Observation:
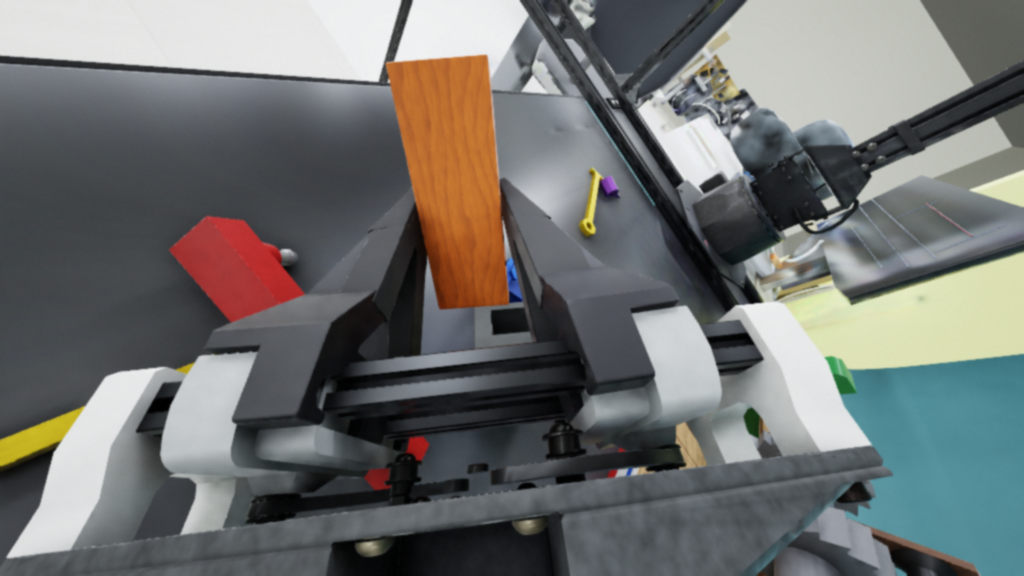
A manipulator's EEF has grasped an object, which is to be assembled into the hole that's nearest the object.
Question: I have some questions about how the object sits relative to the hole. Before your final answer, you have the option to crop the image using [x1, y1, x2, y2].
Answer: [250, 10, 700, 460]
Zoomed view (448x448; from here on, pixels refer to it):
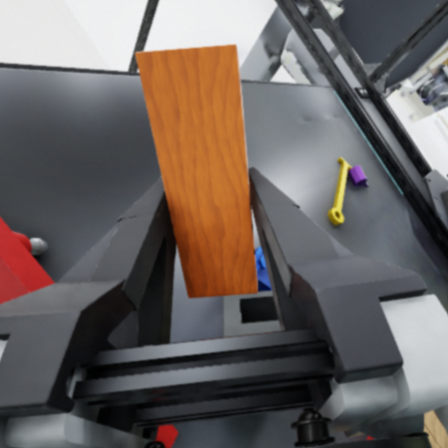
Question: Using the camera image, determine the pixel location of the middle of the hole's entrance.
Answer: (269, 308)
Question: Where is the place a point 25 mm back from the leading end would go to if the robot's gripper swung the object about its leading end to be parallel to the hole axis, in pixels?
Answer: (216, 248)
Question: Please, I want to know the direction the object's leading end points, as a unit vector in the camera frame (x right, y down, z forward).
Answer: [0.07, 0.90, 0.42]
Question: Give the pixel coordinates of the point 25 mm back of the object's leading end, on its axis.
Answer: (216, 237)
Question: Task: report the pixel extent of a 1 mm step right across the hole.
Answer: 1.7
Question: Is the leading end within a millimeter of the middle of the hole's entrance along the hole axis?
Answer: no
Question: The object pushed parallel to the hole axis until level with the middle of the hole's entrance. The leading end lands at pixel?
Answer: (232, 335)
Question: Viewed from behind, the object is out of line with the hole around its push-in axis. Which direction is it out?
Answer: Clockwise
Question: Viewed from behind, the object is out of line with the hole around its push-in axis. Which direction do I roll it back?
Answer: Counterclockwise
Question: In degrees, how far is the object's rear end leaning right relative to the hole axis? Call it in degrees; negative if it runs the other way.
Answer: -1
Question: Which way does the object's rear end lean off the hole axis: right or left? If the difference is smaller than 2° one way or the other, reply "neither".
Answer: neither
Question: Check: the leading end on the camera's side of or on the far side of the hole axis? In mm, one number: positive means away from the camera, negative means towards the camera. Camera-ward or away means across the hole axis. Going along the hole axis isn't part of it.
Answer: -16.3
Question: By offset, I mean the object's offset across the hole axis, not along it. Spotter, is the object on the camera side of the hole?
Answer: Yes
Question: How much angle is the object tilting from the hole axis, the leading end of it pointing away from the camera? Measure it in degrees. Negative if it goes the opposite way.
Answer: -21
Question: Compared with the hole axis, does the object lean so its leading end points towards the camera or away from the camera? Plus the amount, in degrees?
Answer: 21° towards
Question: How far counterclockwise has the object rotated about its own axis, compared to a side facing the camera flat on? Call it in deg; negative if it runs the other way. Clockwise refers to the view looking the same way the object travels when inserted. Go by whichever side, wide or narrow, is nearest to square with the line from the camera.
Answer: -9
